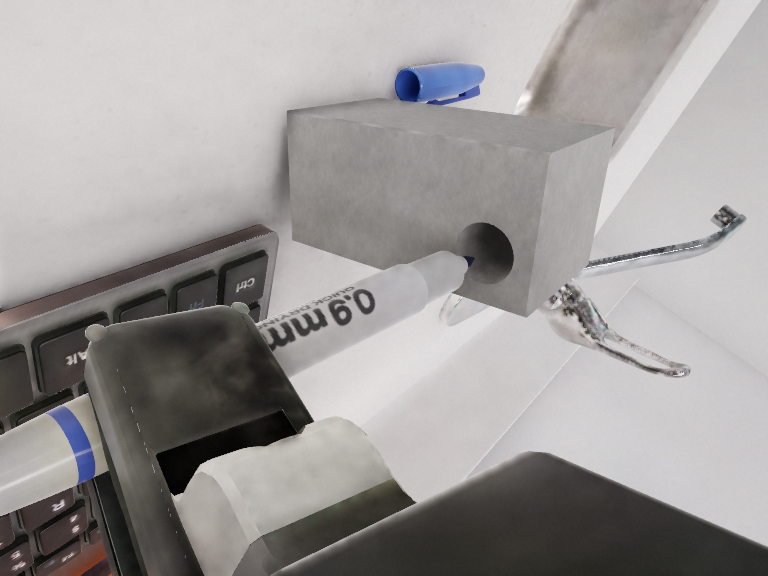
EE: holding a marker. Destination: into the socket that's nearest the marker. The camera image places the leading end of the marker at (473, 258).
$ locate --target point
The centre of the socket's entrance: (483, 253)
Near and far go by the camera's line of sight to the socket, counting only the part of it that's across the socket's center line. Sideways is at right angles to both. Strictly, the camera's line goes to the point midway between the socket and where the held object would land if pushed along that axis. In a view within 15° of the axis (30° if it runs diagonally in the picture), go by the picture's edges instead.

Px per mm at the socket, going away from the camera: 3.2
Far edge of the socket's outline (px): (461, 267)
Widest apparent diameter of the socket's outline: 65 px
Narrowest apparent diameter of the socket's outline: 55 px
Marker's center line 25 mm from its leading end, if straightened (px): (420, 289)
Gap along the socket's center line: 3 mm
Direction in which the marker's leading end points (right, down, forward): [0.62, -0.27, 0.74]
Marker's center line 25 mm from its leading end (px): (419, 283)
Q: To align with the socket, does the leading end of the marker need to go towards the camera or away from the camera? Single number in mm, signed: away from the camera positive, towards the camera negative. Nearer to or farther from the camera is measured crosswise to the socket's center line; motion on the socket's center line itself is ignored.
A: -2
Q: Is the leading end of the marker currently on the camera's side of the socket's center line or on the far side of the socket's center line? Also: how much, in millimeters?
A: Far side, 2 mm
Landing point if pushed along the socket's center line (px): (478, 255)
